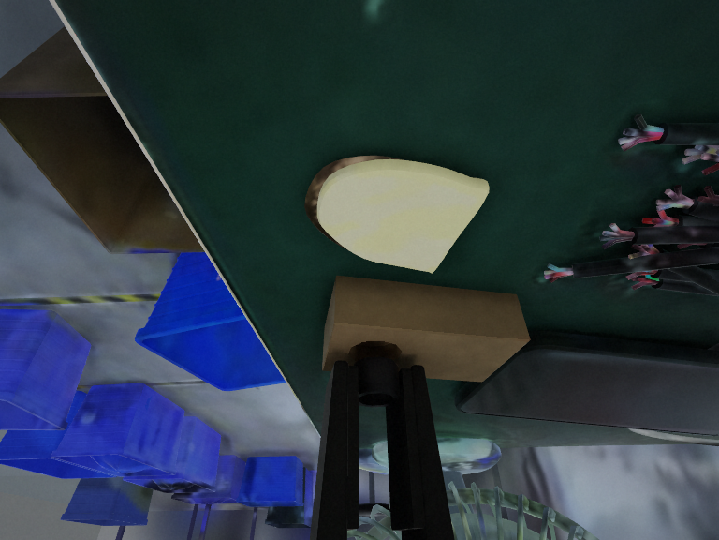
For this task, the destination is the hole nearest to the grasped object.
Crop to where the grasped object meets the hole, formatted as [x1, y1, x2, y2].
[340, 320, 450, 430]
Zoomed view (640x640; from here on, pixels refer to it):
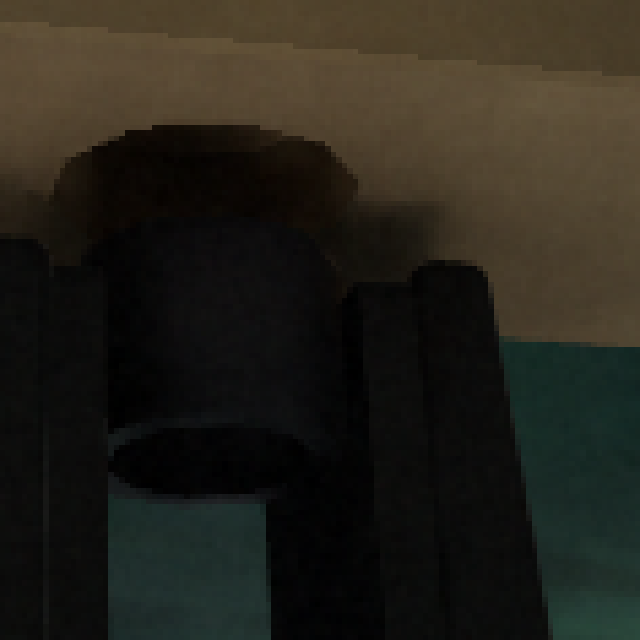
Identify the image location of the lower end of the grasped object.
(202, 269)
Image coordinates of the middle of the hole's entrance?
(203, 193)
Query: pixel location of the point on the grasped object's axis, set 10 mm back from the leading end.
(210, 448)
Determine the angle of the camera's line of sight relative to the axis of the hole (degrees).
65°
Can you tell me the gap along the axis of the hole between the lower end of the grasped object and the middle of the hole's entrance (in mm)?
3 mm
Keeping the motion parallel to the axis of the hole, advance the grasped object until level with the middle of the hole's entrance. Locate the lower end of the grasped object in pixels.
(201, 223)
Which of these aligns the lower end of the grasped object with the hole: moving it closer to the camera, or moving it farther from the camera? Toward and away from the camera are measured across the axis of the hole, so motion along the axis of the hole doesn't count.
closer
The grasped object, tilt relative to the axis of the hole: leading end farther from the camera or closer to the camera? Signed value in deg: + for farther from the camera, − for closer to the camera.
0
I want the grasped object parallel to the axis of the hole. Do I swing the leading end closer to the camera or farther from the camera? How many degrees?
0°
